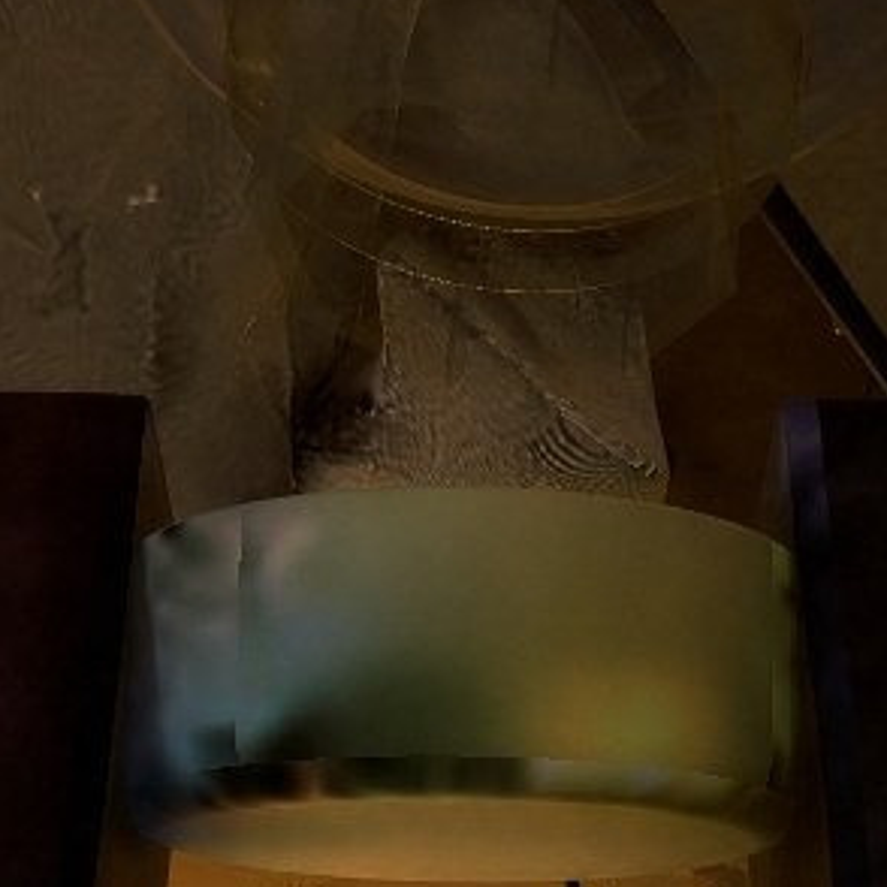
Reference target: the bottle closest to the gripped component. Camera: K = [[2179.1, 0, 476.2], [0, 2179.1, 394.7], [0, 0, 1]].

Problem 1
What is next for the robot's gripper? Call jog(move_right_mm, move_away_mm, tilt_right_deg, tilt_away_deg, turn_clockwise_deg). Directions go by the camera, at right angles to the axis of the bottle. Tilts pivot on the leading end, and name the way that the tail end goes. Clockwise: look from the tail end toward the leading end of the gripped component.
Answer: jog(-0.3, 0.0, -5, -16, 0)

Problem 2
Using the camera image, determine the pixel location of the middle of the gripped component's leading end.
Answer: [463, 583]

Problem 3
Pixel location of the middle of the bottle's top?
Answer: [495, 244]

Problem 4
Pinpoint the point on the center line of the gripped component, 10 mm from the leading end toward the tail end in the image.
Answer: [460, 819]

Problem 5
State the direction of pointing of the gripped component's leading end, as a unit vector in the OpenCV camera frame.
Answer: [0.01, -0.94, 0.33]

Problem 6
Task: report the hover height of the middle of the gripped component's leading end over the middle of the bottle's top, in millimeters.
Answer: 19

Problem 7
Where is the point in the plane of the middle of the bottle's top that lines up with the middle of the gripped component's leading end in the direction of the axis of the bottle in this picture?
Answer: [502, 244]
